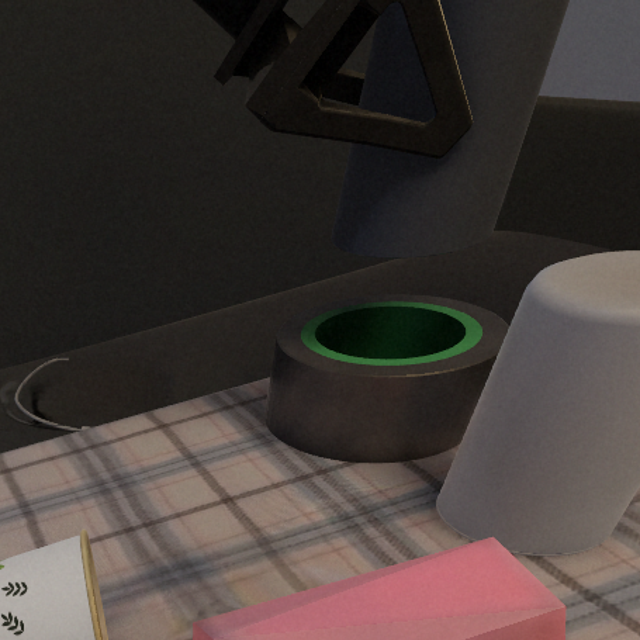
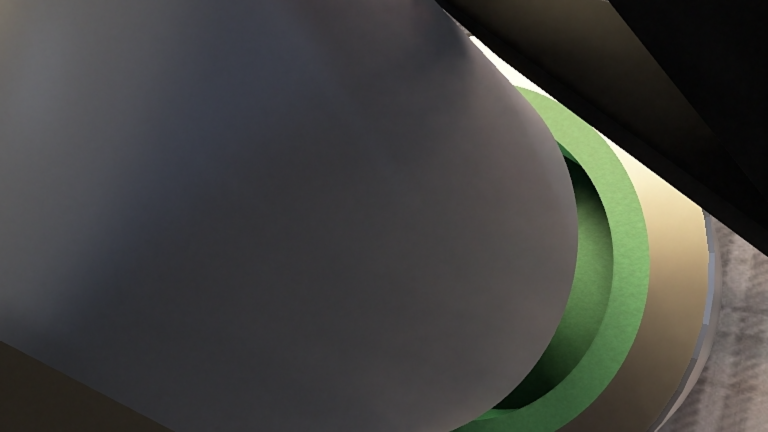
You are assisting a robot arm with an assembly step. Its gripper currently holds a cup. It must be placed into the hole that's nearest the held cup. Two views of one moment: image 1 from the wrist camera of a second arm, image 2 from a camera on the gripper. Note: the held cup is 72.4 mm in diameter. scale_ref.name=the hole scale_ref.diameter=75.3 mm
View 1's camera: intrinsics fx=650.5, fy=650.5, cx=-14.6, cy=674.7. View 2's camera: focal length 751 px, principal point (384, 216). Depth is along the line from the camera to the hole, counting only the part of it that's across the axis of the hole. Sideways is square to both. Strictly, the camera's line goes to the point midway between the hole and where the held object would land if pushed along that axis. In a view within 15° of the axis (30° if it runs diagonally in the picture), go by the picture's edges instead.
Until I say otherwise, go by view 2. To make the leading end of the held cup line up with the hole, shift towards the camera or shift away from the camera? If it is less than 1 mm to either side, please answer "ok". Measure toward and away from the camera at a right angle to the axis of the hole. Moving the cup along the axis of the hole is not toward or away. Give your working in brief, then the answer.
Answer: View 2: leading end at (378, 238), hole at (453, 261)
View 1: leading end at (408, 233), hole at (387, 331)
Let g be the gap along the axis, d the offset away from view 2's camera, and s the offset downward in view 2
s ≈ -0.5 mm
In view 2 it looks 14.3 mm out along the axis: 0.36 g + 0.93 d = 14.3
In view 1 it looks 44.5 mm out along the axis: 0.94 g + 0.2 d + 0.29 s = 44.5
Solving: g = 48.2 mm, d = -3.3 mm
=> away
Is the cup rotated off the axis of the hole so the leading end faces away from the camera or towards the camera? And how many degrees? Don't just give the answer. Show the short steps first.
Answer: Leading end at (378, 238)
50 mm back along its center line: (206, 185)
If it were straight, that would be at (201, 190)
The difference has a component of 3.3 px towards the camera
At about 6.26 px/mm, that's 3.3 / 6.26 = 0.5 mm
Its rear end leans asin(0.5 / 50) = 1° that way, so its leading end points away from the camera
=> away, 1°
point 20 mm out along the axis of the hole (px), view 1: (398, 292)
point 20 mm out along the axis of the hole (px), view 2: (421, 252)
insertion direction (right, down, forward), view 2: [0.43, 0.15, 0.89]
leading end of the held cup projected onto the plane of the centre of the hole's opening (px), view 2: (467, 262)
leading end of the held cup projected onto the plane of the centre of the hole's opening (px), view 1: (382, 332)
